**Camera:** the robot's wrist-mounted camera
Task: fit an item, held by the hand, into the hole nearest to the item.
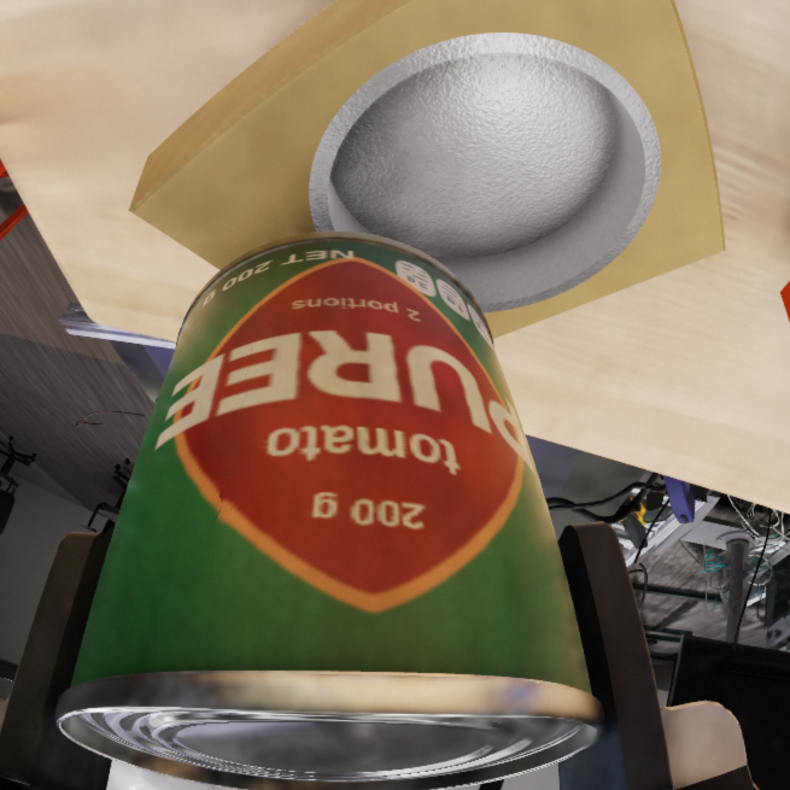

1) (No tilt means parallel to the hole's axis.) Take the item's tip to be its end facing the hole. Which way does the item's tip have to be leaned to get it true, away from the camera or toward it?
Toward

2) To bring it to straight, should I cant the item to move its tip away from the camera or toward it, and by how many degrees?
Tip toward the camera, 18.9°

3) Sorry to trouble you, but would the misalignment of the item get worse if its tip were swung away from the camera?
Yes

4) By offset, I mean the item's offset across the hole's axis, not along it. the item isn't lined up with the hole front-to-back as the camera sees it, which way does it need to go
forward, toward the camera

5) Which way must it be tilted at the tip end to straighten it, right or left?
right

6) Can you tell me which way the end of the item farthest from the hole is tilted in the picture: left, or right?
Right

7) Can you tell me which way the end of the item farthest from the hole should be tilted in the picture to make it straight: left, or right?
Left

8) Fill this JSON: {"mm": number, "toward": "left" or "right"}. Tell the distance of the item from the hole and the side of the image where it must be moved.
{"mm": 38.4, "toward": "right"}

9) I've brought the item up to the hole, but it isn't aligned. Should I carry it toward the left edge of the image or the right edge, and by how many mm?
The right edge, 38.4 mm

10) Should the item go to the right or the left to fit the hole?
It should go to the right.
